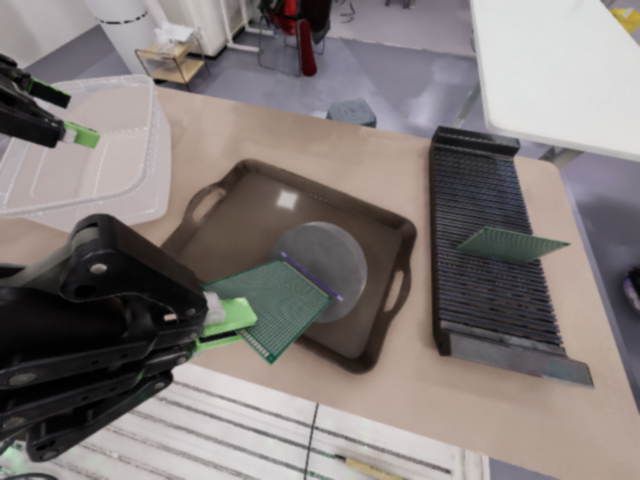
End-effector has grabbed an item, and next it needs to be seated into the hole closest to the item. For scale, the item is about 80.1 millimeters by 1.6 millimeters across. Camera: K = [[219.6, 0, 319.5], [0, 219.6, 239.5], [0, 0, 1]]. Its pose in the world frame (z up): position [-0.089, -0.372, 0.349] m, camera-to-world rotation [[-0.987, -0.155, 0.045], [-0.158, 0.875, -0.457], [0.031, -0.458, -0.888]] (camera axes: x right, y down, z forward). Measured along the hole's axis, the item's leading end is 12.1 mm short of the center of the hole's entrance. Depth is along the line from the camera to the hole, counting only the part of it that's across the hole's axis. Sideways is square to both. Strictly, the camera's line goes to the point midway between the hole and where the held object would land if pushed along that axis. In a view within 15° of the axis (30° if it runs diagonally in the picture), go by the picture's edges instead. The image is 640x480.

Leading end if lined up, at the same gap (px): (306, 278)
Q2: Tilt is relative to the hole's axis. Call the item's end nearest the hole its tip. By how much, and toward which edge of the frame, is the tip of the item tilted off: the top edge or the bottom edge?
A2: 3° toward the bottom edge
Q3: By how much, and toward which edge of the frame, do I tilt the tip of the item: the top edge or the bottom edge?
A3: 3° toward the top edge
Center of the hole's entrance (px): (310, 275)
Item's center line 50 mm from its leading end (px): (283, 291)
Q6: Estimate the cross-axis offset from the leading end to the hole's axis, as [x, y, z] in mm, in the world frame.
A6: [-1.0, 0.5, 0.0]
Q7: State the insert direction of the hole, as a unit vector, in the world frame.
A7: [-0.31, -0.63, -0.71]
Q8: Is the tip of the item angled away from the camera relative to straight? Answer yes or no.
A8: yes
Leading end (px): (305, 278)
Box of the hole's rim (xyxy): [285, 255, 338, 297]
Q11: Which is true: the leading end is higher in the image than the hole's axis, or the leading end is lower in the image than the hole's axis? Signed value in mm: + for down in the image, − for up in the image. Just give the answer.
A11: -1.0
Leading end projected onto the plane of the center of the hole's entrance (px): (310, 275)
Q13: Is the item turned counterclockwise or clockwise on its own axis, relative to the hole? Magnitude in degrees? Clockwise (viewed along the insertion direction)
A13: Counterclockwise, 1°
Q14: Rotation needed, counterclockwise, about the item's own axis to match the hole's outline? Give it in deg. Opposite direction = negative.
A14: -1
